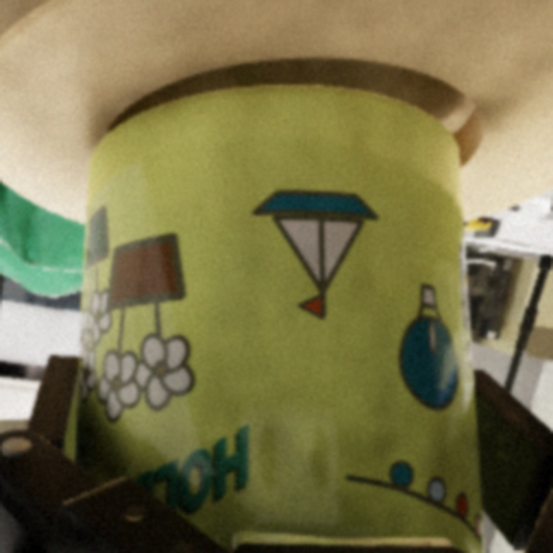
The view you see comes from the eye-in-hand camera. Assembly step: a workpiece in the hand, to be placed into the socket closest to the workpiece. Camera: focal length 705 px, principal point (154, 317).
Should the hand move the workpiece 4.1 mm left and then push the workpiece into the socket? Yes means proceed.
No. That move goes the wrong way. Shift the workpiece 4.1 mm right. Then guide it straight in.
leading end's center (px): (266, 170)
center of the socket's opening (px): (283, 159)
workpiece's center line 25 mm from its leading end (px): (266, 273)
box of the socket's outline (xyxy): [102, 57, 482, 220]
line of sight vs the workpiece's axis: 68°
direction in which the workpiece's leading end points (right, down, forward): [0.02, -0.98, 0.19]
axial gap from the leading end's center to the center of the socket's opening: 2.4 mm
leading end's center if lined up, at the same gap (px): (283, 169)
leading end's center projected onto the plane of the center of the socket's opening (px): (266, 161)
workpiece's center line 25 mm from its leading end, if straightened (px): (266, 272)
